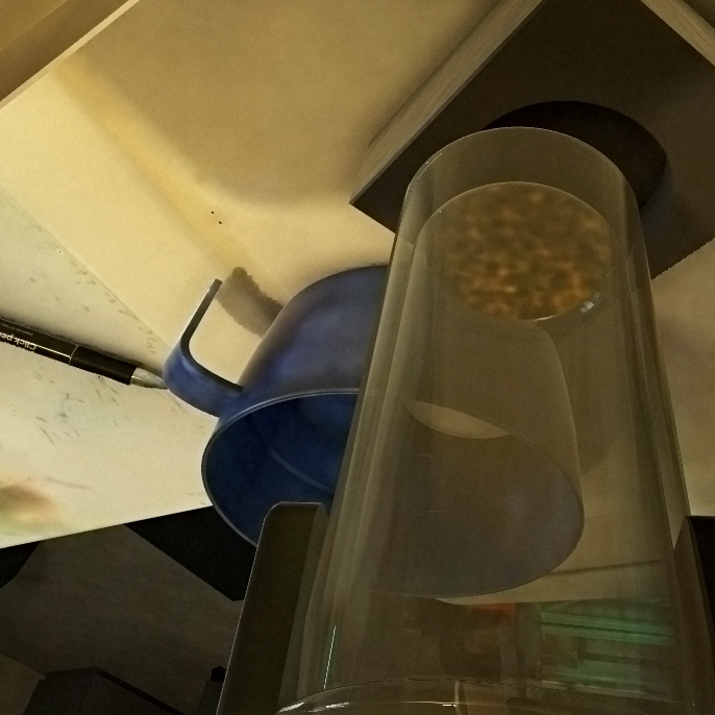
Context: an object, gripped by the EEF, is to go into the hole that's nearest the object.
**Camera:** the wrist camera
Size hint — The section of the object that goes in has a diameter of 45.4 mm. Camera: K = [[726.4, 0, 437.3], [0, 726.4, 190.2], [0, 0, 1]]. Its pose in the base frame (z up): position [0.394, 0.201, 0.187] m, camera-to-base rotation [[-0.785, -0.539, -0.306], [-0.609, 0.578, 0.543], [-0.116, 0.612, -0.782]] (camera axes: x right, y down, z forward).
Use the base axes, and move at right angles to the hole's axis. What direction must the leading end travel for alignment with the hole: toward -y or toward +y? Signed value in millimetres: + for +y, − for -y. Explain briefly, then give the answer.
Move to the right ≈ 8.6 mm, along [-0.74, -0.67, 0.00]
Move away from the viewer ≈ 7.1 mm, along [-0.67, 0.74, 0.00]
y: 8.6 × -0.67 + 7.1 × 0.74 = -0.5 mm
=> -0.5

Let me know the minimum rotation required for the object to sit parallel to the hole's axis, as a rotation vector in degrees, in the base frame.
[0, 0, 0]

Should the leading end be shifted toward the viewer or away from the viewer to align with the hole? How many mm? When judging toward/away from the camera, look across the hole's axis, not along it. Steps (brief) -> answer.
Leading end at [518, 219], hole at [560, 194]
Gap along the axis ≈ 17.1 mm
Pushed straight in, it lands at [520, 168]
Its miss has a component of 26.3 px toward the viewer
Scale that way ≈ 3.7 px/mm
Offset = 26.3 / 3.7 = 7.1 mm
=> Away, 7.1 mm

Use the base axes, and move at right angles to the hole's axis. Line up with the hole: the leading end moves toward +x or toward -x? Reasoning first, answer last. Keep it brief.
Move to the right ≈ 8.6 mm, along [-0.74, -0.67, 0.00]
Move away from the viewer ≈ 7.1 mm, along [-0.67, 0.74, 0.00]
x: 8.6 × -0.74 + 7.1 × -0.67 = -11.1 mm
=> -x

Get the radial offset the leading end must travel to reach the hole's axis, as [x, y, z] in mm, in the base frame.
[-11.1, -0.6, 0.0]

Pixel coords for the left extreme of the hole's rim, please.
[452, 193]

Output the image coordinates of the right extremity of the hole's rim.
[673, 195]

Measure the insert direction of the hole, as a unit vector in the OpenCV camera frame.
[0.12, -0.61, 0.78]

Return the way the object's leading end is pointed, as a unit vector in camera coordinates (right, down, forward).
[0.11, -0.61, 0.78]

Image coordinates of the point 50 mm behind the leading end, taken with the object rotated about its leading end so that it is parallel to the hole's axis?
[508, 447]

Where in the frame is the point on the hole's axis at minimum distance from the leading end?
[562, 247]
